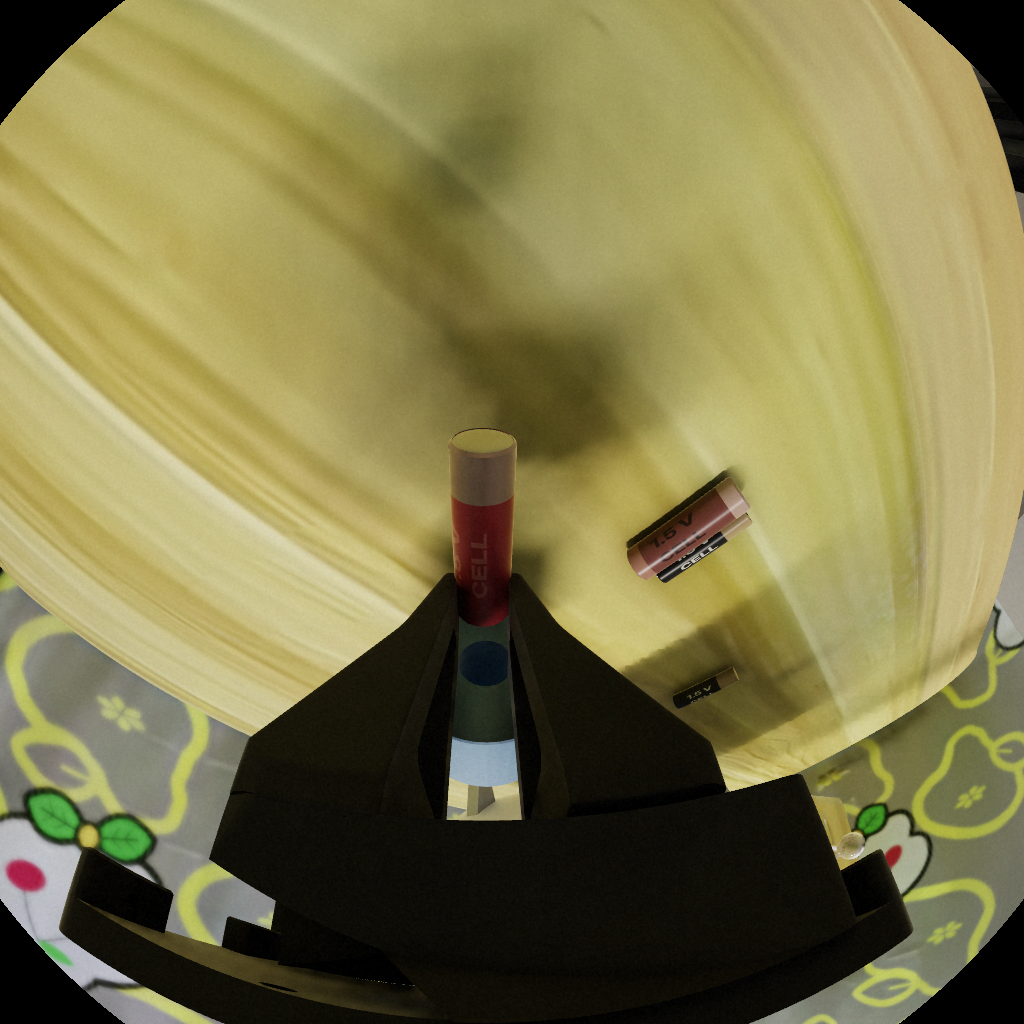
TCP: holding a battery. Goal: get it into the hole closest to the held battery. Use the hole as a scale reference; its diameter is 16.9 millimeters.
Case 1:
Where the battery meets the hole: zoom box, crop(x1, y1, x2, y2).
crop(280, 380, 620, 720)
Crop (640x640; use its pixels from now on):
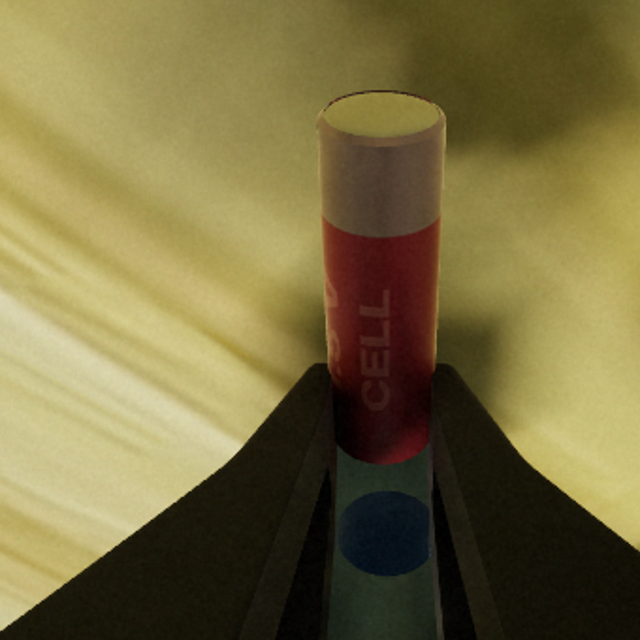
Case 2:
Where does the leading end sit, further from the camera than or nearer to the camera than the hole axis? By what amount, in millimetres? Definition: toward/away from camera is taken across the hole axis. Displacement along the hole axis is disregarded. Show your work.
Leading end at (382, 435), hole at (387, 532)
Gap along the axis ≈ 23.8 mm
Pushed straight in, it lands at (383, 522)
Its miss has a component of 9.5 px further from the camera
Scale that way ≈ 5.02 px/mm
Offset = 9.5 / 5.02 = 1.9 mm
=> Further, 1.9 mm
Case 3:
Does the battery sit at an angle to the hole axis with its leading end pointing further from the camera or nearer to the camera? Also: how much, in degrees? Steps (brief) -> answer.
If it were straight, the battery would be seen about 38° from end-on
It's seen about 44° from end-on
Its back end leans 44 - 38 = 6° further from the camera, so its leading end points nearer to the camera
=> Nearer, 6 degrees
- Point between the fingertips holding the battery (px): (382, 396)
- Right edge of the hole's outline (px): (438, 531)
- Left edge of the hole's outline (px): (336, 531)
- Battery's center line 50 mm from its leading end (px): (381, 116)
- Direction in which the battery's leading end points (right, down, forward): [-0.04, 0.84, 0.55]
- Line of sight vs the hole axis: 32 degrees
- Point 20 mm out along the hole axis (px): (387, 461)
